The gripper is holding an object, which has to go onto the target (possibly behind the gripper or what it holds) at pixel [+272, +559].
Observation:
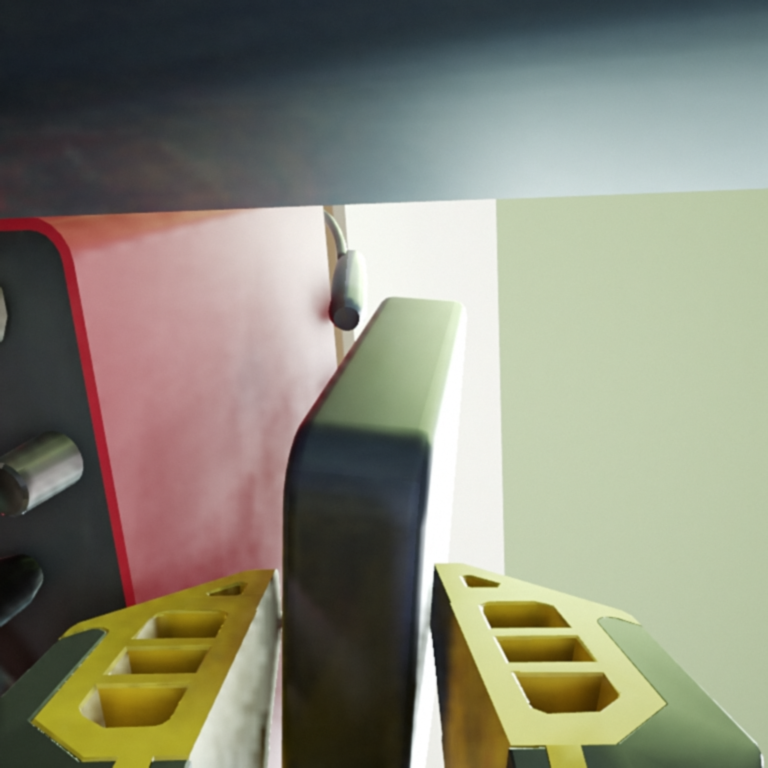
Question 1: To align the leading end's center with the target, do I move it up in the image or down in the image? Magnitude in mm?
Up, 1.4 mm
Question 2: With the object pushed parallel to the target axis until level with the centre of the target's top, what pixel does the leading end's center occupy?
(260, 564)
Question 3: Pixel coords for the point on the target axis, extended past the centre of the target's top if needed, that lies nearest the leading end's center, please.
(350, 567)
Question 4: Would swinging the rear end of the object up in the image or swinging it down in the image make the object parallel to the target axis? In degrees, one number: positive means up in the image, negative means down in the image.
0
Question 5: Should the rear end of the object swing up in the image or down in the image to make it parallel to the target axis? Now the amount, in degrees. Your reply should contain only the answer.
0°
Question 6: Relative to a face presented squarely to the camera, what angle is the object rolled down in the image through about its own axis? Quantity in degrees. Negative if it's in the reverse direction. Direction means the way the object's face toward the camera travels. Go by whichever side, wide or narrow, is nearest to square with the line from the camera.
32
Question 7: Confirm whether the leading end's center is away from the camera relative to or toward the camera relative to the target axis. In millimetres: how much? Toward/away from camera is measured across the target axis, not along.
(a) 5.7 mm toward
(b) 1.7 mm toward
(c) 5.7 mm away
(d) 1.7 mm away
a
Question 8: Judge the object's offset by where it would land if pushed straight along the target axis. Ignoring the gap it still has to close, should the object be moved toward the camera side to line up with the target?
No
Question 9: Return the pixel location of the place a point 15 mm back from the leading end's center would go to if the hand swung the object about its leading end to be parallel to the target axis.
(407, 580)
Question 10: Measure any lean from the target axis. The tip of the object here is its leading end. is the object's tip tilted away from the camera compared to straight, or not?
no
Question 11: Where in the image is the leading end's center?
(340, 573)
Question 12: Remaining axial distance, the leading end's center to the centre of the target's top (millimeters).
19.2 mm
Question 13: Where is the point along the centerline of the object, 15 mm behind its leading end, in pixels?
(409, 581)
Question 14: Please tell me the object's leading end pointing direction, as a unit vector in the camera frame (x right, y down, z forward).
[-0.99, -0.09, 0.12]
